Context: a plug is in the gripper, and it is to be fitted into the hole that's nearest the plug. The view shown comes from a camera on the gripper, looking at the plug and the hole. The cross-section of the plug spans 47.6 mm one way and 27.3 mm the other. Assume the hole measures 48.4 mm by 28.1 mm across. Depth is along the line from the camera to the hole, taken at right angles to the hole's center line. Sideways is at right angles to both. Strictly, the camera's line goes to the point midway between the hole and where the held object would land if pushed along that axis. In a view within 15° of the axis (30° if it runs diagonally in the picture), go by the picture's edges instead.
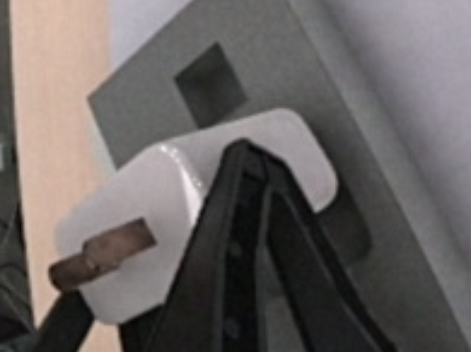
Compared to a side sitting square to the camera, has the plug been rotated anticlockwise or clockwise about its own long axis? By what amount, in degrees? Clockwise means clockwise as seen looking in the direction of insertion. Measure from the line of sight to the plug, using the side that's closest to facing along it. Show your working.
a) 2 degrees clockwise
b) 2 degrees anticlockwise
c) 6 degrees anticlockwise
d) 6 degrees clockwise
Across its leading end, its midline runs from (230, 144) to (279, 230)
Square to the camera, that would run from (233, 142) to (275, 232)
So it's rolled about 6° anticlockwise
Final answer: c
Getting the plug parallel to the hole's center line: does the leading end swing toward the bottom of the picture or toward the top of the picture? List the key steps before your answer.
Leading end at (254, 187)
50 mm back along its center line: (125, 245)
If it were straight, that would be at (116, 219)
The difference has a component of 27.9 px toward the bottom of the picture
At about 4.95 px/mm, that's 27.9 / 4.95 = 5.6 mm
Its tail end leans asin(5.6 / 50) = 6° that way, so its leading end points toward the top of the picture
Final answer: down
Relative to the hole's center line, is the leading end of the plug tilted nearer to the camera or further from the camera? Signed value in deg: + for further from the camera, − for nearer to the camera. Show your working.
If it were straight, the plug would be seen about 35° from end-on
It's seen about 35° from end-on
Its tail end leans 35 - 35 = 0°
Final answer: 0
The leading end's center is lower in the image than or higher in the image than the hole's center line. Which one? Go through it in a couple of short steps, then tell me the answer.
Leading end at (254, 187), hole at (284, 242)
Gap along the axis ≈ 5.8 mm
Pushed straight in, it lands at (266, 184)
Its miss has a component of 60.3 px toward the top of the picture
Scale that way ≈ 3.69 px/mm
Offset = 60.3 / 3.69 = 16.3 mm
Final answer: higher
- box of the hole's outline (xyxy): [203, 153, 381, 317]
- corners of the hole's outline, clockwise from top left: (203, 231), (330, 153), (381, 253), (243, 317)
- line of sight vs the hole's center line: 34 degrees
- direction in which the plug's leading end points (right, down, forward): [0.59, -0.14, 0.80]
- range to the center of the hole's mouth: 16.9 cm
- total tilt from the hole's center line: 6 degrees
